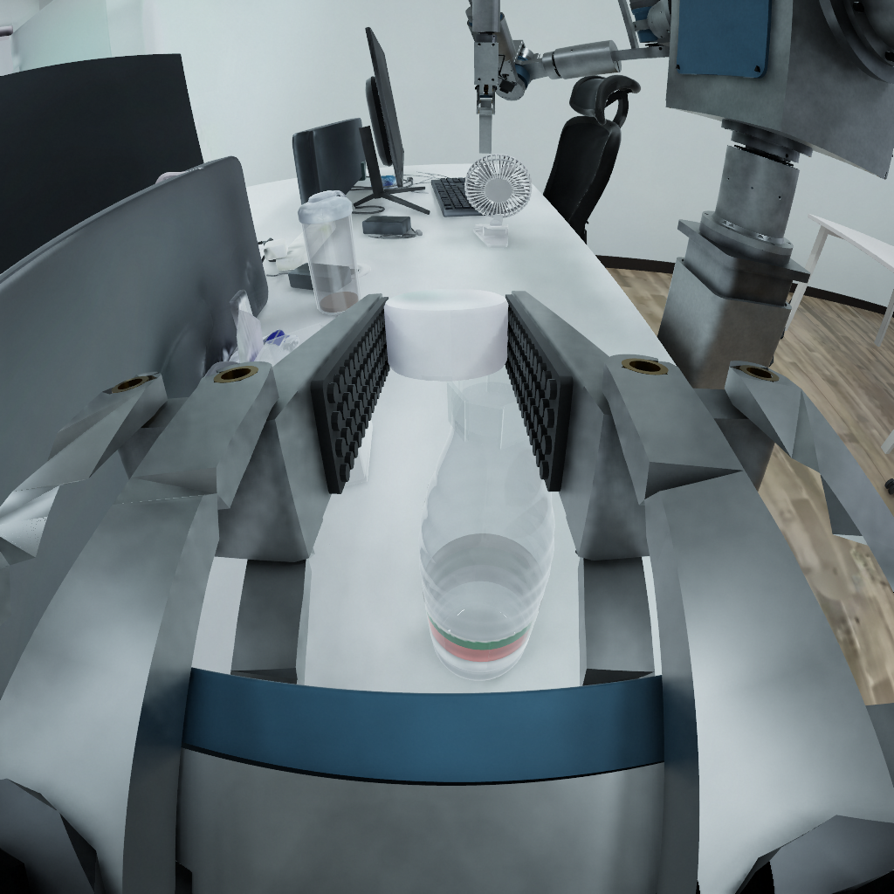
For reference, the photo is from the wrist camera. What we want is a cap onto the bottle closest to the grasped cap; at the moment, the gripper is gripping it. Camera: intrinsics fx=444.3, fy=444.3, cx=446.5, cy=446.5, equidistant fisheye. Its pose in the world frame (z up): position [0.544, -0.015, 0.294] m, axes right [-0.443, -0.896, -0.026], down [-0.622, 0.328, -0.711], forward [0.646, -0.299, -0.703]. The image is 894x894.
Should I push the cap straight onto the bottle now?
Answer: Not yet. Tilt the cap's rear end 16.0 deg toward the viewer, pivoting on its lower end. Shift the cap 13.5 mm to the right. Then guide it straight on.

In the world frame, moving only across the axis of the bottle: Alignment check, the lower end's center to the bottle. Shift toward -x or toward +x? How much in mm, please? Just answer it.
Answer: -x, 5.7 mm

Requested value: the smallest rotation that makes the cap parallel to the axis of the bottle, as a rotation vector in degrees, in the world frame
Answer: [-7, -14, 0]

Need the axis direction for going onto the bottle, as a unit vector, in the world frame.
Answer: [0.00, 0.00, -1.00]

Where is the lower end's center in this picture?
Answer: (447, 363)

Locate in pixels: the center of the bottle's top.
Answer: (494, 378)

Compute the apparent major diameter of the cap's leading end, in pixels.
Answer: 117 px

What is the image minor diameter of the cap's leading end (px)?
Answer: 36 px

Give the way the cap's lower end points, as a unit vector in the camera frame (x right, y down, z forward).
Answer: [0.02, 0.88, 0.48]

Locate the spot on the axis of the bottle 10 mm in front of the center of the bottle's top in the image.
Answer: (496, 349)

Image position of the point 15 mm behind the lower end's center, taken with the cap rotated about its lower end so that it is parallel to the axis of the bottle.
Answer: (446, 316)

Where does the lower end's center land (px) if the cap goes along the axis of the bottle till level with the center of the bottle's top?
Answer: (448, 380)

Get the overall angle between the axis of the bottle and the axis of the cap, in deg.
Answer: 16.0 deg
